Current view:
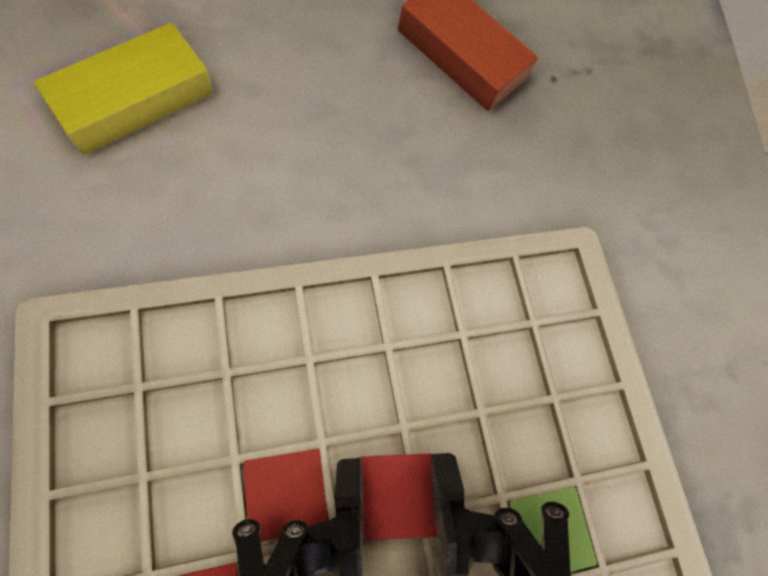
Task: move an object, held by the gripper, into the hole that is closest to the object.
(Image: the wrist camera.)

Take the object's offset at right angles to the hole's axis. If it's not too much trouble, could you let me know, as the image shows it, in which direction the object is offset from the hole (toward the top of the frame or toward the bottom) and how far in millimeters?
Toward the bottom of the frame, 4.8 mm
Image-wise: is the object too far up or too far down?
Too far down
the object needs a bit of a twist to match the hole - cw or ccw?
ccw
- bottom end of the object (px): [397, 494]
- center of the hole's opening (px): [371, 479]
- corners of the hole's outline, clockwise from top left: [326, 446], [401, 431], [417, 512], [338, 530]
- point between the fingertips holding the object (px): [397, 482]
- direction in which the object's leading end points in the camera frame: [-0.01, 0.26, 0.97]
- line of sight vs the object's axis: 7 degrees
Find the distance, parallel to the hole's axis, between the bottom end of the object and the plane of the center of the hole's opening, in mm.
Can't tell exactly from nearly end-on: probably 0 to 10 mm. A look from the side would help.
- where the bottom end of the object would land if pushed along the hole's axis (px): [396, 494]
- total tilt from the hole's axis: 7 degrees
